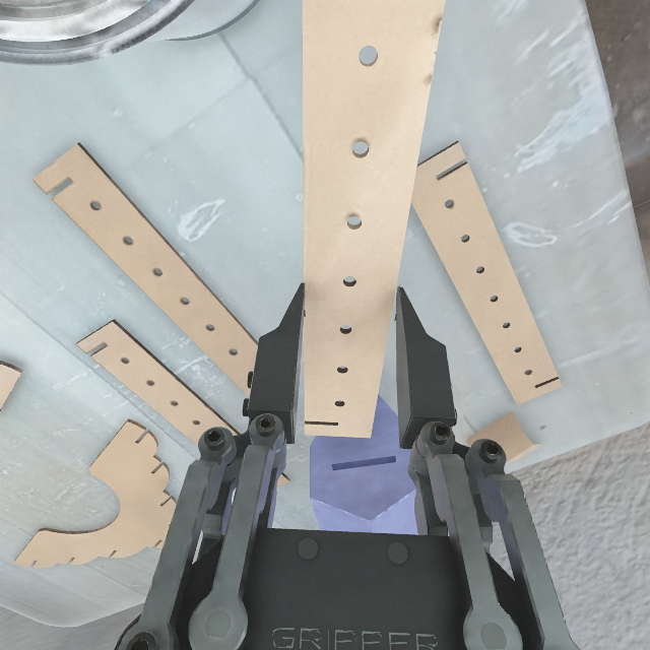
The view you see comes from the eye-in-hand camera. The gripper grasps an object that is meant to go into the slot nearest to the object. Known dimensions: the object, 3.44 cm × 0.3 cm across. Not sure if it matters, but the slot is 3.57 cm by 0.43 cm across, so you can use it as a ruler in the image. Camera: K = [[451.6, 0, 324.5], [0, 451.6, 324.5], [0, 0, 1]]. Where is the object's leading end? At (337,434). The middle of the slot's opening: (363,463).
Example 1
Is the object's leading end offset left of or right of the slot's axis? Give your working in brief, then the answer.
Leading end at (337,434), slot at (363,463)
Gap along the axis ≈ 25.0 mm
Pushed straight in, it lands at (344,464)
Its miss has a component of 18.5 px left
Scale that way ≈ 1.81 px/mm
Offset = 18.5 / 1.81 = 10.2 mm
Answer: Left
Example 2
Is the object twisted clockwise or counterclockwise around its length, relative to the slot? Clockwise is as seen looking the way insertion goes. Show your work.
Across its leading end, its midline runs from (304,432) to (370,435)
Matched to the slot, that would run from (304,434) to (370,433)
So it's rolled about 4° clockwise
Answer: Clockwise
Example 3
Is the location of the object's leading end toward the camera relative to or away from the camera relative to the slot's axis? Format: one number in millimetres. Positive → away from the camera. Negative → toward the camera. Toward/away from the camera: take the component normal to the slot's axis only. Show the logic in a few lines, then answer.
Leading end at (337,434), slot at (363,463)
Gap along the axis ≈ 25.0 mm
Pushed straight in, it lands at (344,464)
Its miss has a component of 3.3 px away from the camera
Scale that way ≈ 1.5 px/mm
Offset = 3.3 / 1.5 = 2.2 mm
Answer: 2.2
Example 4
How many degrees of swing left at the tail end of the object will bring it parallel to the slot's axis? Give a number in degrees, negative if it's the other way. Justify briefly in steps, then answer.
Leading end at (337,434)
50 mm back along its center line: (342,370)
If it were straight, that would be at (320,361)
The difference has a component of 20.2 px right
At about 2.2 px/mm, that's 20.2 / 2.2 = 9.2 mm
Its tail end leans asin(9.2 / 50) = 11° that way, so its leading end points left
Answer: 11
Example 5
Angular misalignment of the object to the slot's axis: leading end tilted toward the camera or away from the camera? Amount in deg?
Away, 9°
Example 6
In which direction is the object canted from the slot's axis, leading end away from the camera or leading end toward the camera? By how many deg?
Away, 9°
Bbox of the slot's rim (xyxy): [331, 455, 396, 470]
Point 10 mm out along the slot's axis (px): (361,451)
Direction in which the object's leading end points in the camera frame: [-0.03, 0.73, 0.68]
